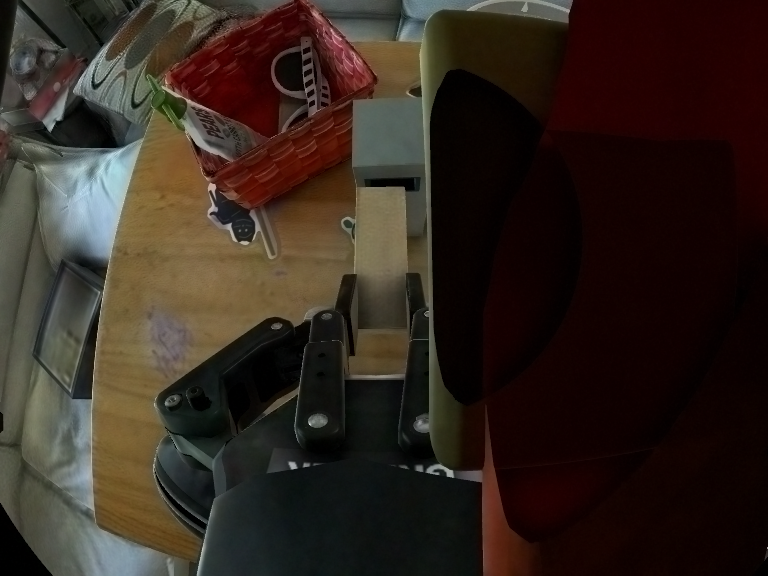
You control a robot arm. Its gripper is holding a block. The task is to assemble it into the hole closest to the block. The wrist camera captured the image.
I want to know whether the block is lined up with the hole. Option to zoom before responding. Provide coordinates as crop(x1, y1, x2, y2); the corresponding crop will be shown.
crop(240, 120, 550, 430)
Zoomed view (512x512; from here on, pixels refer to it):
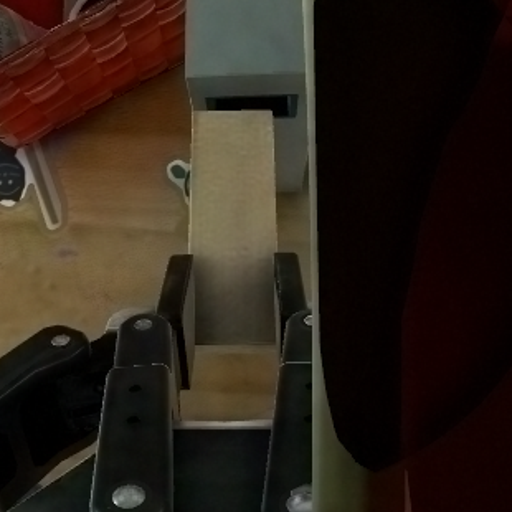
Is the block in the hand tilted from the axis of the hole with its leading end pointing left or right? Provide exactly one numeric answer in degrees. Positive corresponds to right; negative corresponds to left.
1
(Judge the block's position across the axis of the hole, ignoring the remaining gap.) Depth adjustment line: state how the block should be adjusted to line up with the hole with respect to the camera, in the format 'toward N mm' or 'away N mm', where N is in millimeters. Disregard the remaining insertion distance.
away 10.8 mm
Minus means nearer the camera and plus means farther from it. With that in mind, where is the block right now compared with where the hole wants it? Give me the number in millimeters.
-10.8 mm
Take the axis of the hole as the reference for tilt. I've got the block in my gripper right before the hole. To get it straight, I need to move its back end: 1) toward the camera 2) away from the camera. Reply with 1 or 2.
2
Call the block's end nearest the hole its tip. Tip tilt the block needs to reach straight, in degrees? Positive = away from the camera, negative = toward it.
-4°
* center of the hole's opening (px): (252, 107)
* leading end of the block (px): (232, 121)
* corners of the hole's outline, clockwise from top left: (213, 99), (290, 96), (289, 116), (215, 118)
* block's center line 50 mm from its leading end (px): (233, 268)
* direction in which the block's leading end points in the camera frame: [-0.01, -0.95, 0.30]
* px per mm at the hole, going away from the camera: 1.4
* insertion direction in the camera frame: [-0.03, -0.97, 0.23]
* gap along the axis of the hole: 10.6 mm
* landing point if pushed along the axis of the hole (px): (231, 92)
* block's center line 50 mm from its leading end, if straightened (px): (236, 271)
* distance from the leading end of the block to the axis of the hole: 12.7 mm
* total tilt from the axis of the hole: 4°
